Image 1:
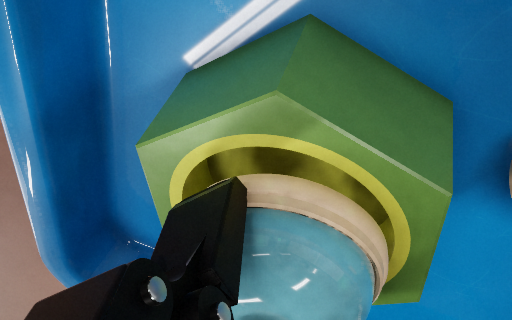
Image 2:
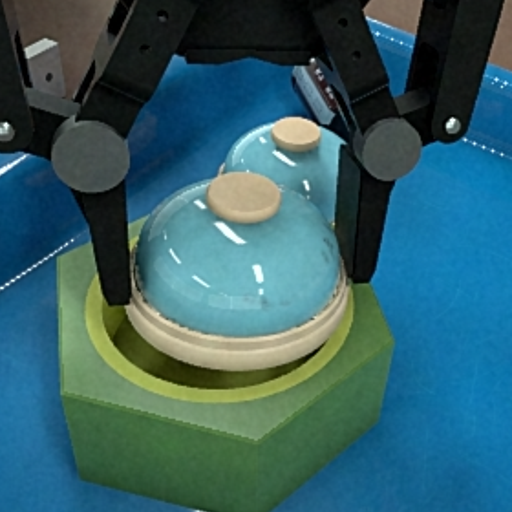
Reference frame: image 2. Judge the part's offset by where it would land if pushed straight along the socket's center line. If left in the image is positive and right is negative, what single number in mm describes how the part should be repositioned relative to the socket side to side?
+4.2 mm
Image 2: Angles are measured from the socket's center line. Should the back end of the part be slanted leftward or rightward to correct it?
It should be slanted leftward.
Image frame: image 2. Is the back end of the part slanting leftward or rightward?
It slants rightward.
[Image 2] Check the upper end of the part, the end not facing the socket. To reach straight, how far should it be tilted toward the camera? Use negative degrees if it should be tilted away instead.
3°
